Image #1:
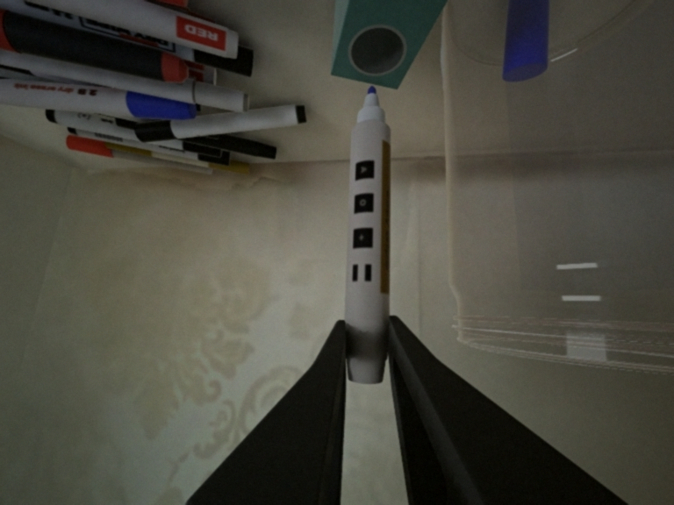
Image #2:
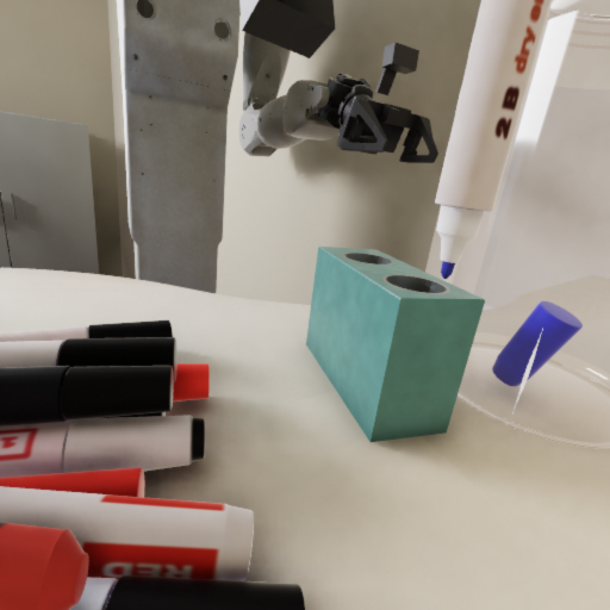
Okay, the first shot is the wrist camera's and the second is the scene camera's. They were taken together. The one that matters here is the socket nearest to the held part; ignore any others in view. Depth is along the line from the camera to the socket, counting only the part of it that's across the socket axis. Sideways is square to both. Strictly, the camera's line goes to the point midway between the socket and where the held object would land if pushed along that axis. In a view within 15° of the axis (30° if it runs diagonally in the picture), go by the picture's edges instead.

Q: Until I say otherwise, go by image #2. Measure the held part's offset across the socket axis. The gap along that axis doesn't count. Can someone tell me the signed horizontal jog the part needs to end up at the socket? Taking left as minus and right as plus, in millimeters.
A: -9.1 mm
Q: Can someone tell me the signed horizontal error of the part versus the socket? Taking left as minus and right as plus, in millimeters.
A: +9.1 mm
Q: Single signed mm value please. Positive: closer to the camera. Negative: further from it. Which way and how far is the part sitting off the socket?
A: 8.2
